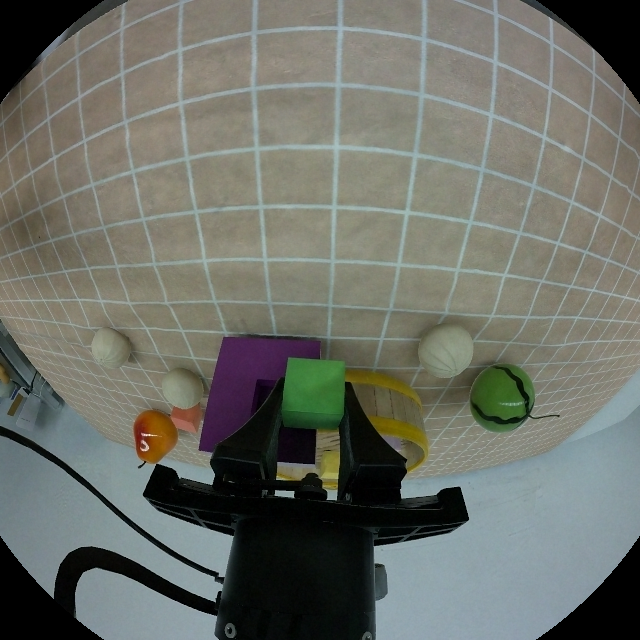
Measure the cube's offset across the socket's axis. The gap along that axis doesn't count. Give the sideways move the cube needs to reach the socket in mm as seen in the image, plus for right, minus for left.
-23.1 mm
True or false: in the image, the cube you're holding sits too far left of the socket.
False
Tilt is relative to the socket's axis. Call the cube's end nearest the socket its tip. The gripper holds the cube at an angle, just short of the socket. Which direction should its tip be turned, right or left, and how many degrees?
Right, 4.9 degrees
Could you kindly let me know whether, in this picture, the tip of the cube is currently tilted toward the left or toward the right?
The tip is tilted toward the left.
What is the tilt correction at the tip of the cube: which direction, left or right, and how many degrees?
Right, 4.9°
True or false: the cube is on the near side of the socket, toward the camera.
True
